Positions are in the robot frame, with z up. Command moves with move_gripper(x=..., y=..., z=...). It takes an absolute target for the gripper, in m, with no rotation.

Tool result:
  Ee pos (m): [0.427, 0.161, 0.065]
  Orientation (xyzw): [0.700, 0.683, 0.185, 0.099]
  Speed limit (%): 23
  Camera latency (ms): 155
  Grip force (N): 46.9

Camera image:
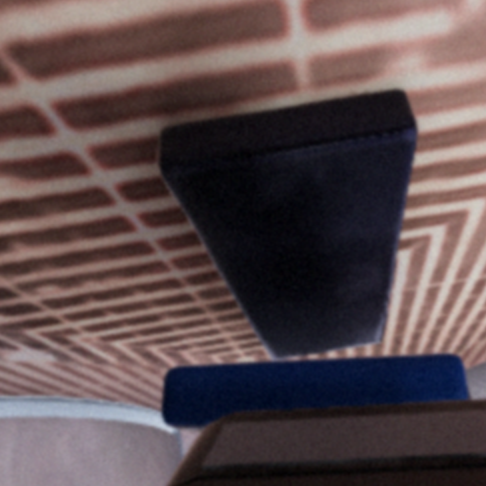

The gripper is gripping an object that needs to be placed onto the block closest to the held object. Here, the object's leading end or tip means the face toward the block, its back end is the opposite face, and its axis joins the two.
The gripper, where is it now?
[0.427, 0.161, 0.065]
